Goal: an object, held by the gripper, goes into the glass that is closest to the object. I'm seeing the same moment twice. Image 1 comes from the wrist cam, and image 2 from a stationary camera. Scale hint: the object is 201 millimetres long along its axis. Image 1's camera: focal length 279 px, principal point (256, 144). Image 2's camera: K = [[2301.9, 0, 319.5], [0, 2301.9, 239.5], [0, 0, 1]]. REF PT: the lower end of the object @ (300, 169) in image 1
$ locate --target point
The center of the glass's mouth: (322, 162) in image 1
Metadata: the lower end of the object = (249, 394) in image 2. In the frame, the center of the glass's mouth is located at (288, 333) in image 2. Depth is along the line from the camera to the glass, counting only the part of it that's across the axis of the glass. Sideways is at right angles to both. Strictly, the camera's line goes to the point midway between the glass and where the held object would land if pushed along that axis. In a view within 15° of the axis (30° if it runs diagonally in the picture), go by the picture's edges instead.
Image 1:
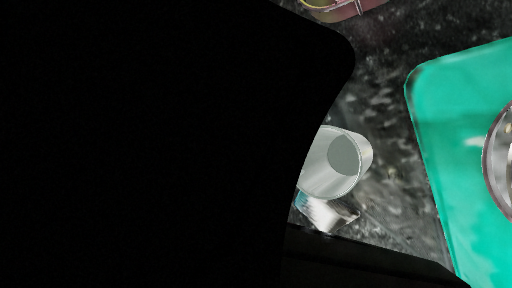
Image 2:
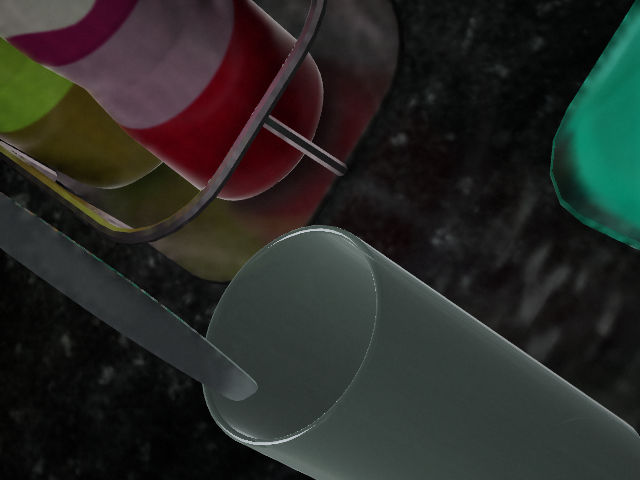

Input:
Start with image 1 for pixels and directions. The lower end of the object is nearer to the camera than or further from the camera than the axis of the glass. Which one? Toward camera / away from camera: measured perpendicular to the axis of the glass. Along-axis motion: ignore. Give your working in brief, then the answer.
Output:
Image 1: leading end at (300, 169), glass at (322, 162)
Image 2: leading end at (249, 394), glass at (288, 333)
Let g be the gap along the axis, d the offset away from image 1's camera, and s the offset downward in image 1
s ≈ -0.4 mm
In image 1 it looks 20.5 mm out along the axis: 0.27 g + 0.96 d = 20.5
In image 2 it looks 1.1 mm out along the axis: 0.73 g - 0.06 d - 0.68 s = 1.1
Solving: g = 2.8 mm, d = 20.6 mm
Final answer: Further

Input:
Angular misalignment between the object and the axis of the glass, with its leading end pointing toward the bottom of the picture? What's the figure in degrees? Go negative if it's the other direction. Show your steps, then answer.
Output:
Leading end at (300, 169)
10 mm back along its center line: (297, 170)
If it were straight, that would be at (297, 171)
The difference has a component of 0.5 px toward the top of the picture
At about 1.14 px/mm, that's 0.5 / 1.14 = 0.4 mm
Its rear end leans asin(0.4 / 10) = 2° that way, so its leading end points toward the bottom of the picture
Final answer: 2

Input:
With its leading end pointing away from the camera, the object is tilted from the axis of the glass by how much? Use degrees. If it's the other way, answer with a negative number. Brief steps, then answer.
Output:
If it were straight, the object would be seen about 20° from end-on
It's seen about 16° from end-on
Its rear end leans 20 - 16 = 4° nearer to the camera, so its leading end points further from the camera
Final answer: 4

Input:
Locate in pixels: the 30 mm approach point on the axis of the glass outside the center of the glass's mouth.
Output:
(312, 166)

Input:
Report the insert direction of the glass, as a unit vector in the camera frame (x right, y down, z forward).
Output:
[0.47, -0.03, 0.88]

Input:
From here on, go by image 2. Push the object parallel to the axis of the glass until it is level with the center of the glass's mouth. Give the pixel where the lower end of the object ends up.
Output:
(256, 398)

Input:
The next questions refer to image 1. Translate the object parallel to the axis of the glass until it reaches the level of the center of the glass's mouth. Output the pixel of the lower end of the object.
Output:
(301, 169)

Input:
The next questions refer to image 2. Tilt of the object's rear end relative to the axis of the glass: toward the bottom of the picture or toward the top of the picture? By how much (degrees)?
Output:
4 degrees up

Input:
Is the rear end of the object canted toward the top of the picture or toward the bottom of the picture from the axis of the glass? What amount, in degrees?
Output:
4 degrees up
